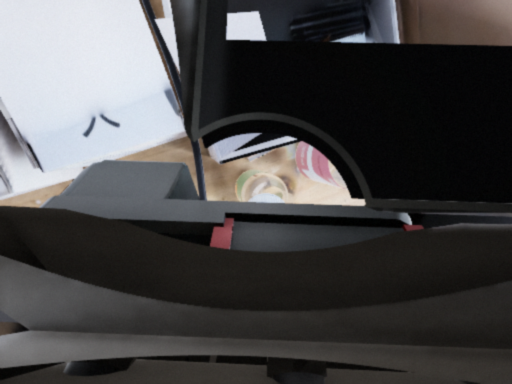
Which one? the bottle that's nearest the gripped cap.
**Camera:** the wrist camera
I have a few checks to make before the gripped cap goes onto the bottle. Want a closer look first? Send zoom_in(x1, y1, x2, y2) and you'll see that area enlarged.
zoom_in(190, 120, 350, 280)
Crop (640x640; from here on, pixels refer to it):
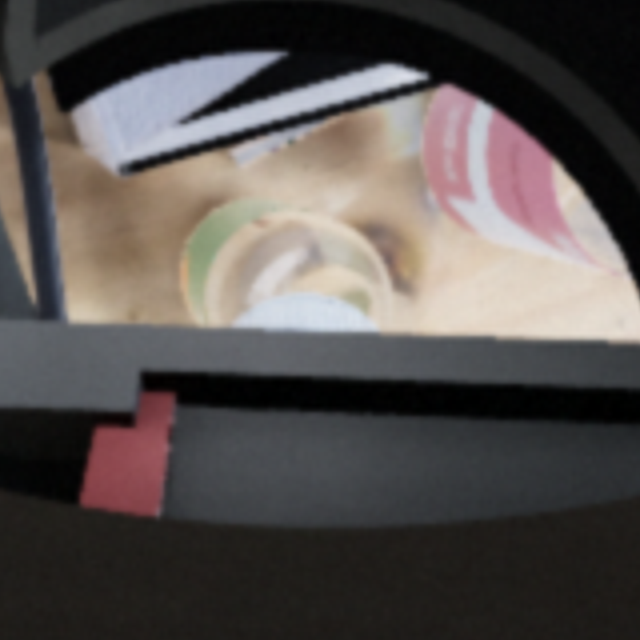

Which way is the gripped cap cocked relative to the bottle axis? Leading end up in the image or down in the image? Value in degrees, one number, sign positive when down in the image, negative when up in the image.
-2

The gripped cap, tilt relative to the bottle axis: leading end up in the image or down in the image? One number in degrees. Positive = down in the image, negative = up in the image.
-2

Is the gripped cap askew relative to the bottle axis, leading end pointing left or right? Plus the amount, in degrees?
Right, 16 deg

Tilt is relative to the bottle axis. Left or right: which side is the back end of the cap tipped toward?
Left
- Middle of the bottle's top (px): (362, 342)
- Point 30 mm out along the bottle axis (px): (422, 382)
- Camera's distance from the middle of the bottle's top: 19.7 cm
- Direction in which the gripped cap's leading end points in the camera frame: [0.02, -0.21, 0.98]
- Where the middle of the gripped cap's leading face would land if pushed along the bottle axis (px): (258, 343)
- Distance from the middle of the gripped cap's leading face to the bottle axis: 21.9 mm
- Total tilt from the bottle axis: 16 deg
